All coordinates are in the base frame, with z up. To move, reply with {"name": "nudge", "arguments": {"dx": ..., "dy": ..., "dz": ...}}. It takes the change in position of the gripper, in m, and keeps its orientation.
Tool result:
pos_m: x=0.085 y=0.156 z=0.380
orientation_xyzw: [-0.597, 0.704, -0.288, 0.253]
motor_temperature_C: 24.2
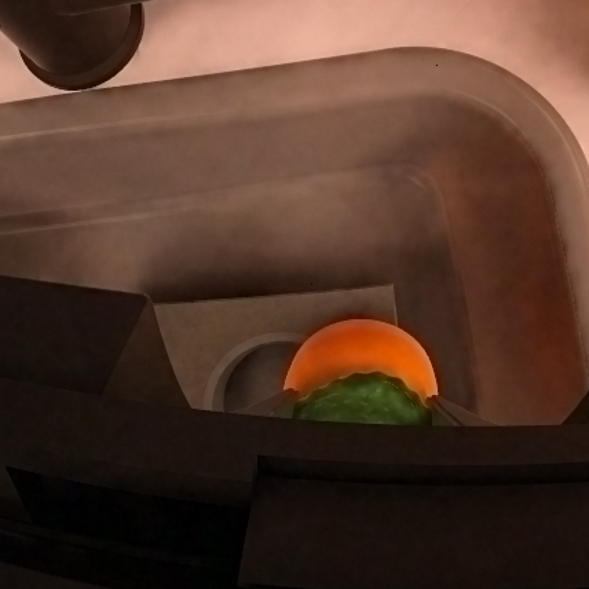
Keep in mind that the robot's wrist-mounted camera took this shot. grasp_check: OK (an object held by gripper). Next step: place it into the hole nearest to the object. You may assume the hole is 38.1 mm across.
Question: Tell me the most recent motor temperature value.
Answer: 24.2 C
